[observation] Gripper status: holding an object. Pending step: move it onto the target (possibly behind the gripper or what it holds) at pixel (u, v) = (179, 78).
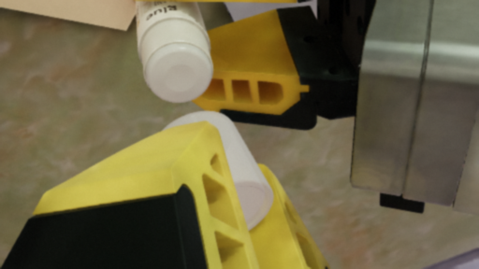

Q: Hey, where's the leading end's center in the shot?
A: (194, 144)

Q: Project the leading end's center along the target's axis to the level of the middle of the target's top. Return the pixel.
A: (187, 101)

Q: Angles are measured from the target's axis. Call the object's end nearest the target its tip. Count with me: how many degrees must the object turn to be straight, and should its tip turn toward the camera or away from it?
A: 8.1 degrees, away from the camera.

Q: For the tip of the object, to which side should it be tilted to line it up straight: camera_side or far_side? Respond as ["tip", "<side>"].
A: ["tip", "far_side"]

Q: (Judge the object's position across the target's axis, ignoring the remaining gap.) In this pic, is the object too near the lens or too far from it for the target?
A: Too far

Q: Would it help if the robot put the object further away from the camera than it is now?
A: No

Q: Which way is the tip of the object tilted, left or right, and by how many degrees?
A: Left, 11.0 degrees

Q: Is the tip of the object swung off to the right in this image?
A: No.
